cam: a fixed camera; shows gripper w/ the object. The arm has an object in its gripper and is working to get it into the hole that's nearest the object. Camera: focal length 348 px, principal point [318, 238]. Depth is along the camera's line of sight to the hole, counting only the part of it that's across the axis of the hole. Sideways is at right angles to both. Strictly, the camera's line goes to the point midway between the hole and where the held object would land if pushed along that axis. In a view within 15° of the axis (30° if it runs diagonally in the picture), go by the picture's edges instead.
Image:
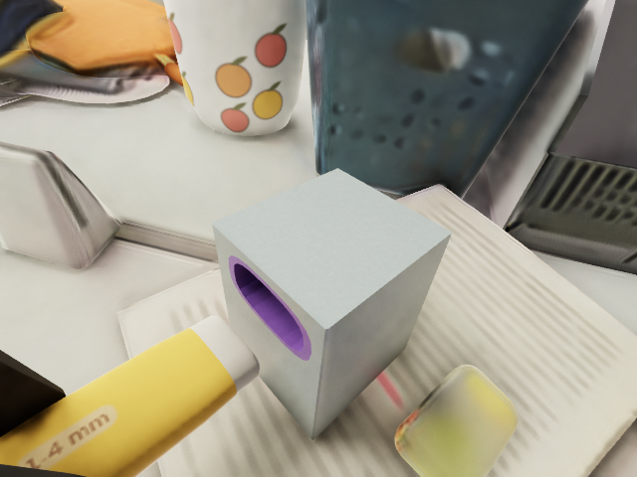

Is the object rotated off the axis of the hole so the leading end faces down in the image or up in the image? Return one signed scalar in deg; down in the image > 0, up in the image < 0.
0
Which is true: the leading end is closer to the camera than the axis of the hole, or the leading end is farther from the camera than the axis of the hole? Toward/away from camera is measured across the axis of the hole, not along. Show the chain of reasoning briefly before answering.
Leading end at [237, 342], hole at [266, 305]
Gap along the axis ≈ 7.6 mm
Pushed straight in, it lands at [256, 329]
Its miss has a component of 20.1 px farther from the camera
Scale that way ≈ 1.07 px/mm
Offset = 20.1 / 1.07 = 18.8 mm
Answer: farther
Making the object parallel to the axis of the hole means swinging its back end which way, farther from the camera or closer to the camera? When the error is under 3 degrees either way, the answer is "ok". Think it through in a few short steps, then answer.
Leading end at [237, 342]
50 mm back along its center line: [57, 464]
If it were straight, that would be at [59, 461]
The difference has a component of 4.2 px closer to the camera
At about 1.11 px/mm, that's 4.2 / 1.11 = 3.8 mm
Its back end leans asin(3.8 / 50) = 4° that way, so its leading end points farther from the camera
Answer: farther
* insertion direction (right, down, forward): [0.73, -0.41, 0.55]
